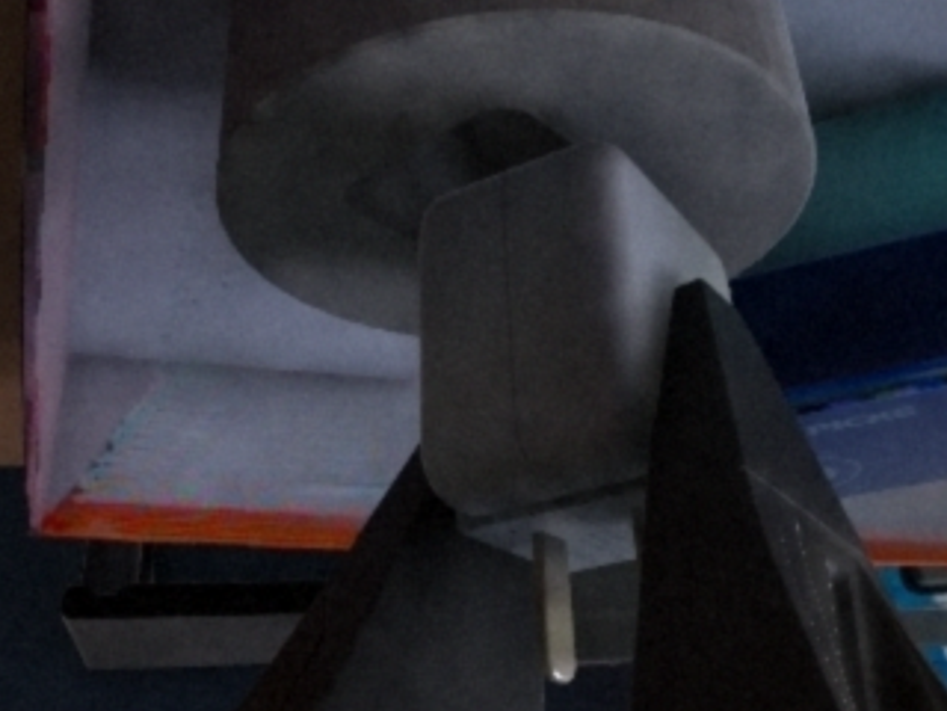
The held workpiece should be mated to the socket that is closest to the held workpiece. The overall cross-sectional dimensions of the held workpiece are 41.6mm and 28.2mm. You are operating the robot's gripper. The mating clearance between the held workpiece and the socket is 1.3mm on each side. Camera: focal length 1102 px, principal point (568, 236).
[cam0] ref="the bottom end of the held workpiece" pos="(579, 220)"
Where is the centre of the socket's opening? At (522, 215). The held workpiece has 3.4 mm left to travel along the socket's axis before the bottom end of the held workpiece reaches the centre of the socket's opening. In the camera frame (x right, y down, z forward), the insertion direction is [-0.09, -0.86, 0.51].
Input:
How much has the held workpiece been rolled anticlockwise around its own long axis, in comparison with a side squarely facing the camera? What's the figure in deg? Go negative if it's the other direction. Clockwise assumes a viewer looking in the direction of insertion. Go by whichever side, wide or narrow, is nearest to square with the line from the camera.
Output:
25
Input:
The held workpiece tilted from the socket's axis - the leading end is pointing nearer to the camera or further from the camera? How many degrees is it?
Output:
0°
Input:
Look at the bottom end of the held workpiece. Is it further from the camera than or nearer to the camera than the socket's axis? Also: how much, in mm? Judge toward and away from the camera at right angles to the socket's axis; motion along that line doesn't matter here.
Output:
Nearer, 2.8 mm
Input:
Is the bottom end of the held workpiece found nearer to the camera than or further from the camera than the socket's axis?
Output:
Nearer
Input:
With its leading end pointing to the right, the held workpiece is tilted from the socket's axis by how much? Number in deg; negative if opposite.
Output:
1
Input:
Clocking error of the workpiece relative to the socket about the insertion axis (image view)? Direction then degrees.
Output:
CW 8 deg
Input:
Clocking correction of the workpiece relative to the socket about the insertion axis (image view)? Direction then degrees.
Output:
CCW 8 deg
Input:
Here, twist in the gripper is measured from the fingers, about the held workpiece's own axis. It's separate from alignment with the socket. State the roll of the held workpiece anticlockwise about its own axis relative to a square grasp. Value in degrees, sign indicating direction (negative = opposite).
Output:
-8
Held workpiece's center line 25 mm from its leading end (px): (595, 390)
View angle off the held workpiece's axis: 58°
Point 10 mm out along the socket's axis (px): (527, 278)
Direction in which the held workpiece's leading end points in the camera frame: [-0.08, -0.85, 0.51]
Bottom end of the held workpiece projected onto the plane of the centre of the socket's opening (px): (576, 199)
